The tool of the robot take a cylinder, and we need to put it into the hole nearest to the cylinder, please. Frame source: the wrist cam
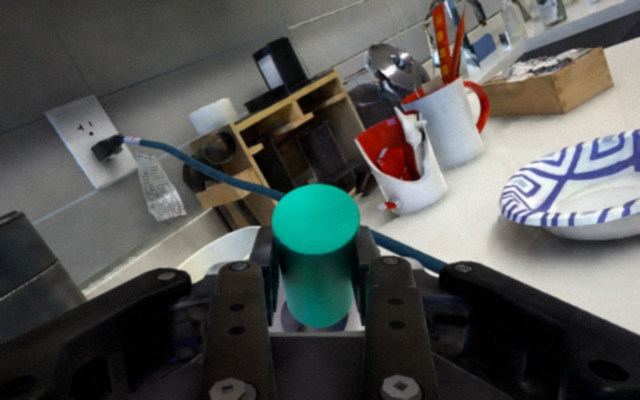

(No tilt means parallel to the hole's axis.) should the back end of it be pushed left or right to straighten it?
left
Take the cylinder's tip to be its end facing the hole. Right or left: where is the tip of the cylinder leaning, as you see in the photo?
left
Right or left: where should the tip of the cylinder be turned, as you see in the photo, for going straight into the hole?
right
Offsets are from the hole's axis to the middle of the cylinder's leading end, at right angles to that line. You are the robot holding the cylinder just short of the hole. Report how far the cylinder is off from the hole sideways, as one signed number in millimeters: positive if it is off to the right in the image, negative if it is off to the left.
+5 mm
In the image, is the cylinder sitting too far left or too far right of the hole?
Right
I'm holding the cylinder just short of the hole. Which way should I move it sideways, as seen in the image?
Left.
